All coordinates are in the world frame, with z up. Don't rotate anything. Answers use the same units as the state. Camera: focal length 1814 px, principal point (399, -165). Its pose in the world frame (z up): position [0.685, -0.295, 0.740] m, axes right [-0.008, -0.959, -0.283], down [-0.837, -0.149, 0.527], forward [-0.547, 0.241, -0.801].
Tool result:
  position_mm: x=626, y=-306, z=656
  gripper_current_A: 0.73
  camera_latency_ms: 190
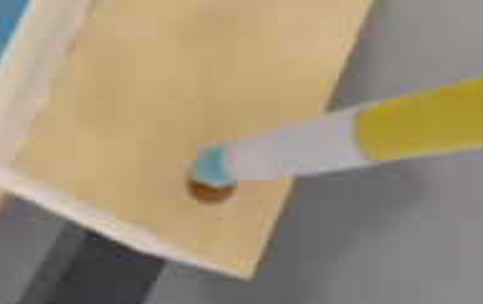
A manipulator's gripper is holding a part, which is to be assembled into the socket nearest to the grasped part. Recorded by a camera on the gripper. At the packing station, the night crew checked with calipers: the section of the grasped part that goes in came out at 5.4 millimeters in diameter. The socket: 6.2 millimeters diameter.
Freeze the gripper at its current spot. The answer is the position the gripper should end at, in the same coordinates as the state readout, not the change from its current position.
x=626, y=-306, z=656
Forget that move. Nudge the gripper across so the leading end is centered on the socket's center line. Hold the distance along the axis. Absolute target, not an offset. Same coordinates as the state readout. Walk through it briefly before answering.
Now at x=626, y=-306, z=656
Move by x=-2, y=-4, z=-2
x: 626 - 2 = 624
y: -306 - 4 = -310
z: 656 - 2 = 654
Answer: x=624, y=-310, z=654
